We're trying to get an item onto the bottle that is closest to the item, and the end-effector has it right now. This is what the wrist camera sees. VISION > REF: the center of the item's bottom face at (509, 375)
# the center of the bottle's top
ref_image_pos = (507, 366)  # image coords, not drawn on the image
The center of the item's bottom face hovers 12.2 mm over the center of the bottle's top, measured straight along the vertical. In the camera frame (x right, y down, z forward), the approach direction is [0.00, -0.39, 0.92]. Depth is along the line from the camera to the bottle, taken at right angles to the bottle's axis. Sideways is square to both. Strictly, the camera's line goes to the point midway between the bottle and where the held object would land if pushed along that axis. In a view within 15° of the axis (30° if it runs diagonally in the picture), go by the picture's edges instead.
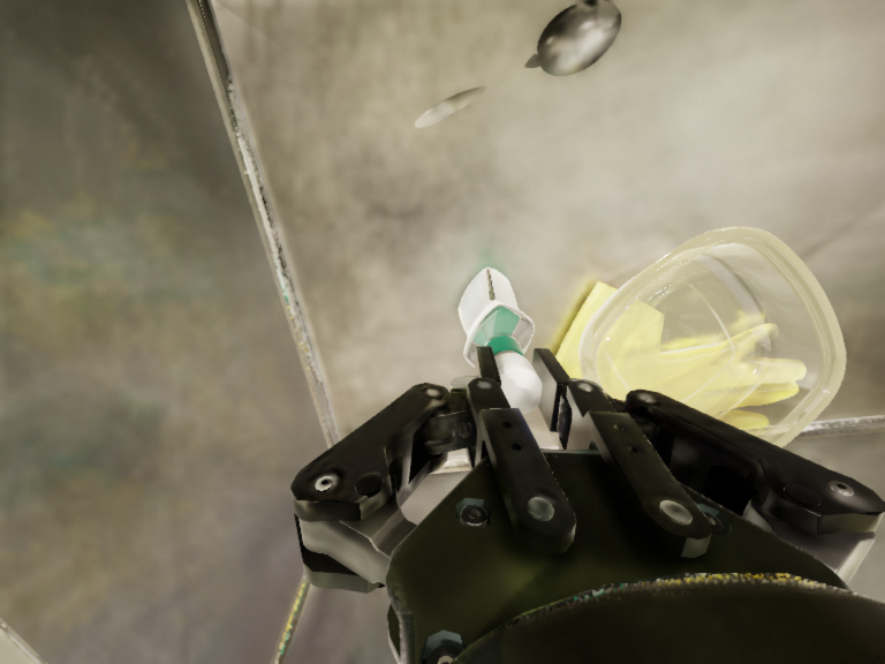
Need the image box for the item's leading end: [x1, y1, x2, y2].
[485, 352, 532, 396]
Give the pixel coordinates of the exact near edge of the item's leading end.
(501, 354)
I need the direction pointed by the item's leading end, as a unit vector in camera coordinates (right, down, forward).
[-0.01, -0.29, 0.96]
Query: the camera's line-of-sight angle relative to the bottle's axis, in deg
30 degrees
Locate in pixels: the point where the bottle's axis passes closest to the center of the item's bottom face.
(511, 378)
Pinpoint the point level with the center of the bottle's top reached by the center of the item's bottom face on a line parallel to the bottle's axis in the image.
(504, 363)
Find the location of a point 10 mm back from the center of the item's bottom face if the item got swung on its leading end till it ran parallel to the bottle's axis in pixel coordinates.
(512, 386)
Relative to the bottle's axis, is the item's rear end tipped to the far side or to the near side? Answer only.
near side
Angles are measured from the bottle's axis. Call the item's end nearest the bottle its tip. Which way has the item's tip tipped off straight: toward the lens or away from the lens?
Away from the lens, by 6°.
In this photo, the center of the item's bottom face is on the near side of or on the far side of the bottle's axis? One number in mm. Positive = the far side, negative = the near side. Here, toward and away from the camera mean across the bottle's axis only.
-2.3
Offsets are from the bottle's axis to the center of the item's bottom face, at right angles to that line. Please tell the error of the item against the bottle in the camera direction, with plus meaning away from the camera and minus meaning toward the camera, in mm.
-2.3 mm
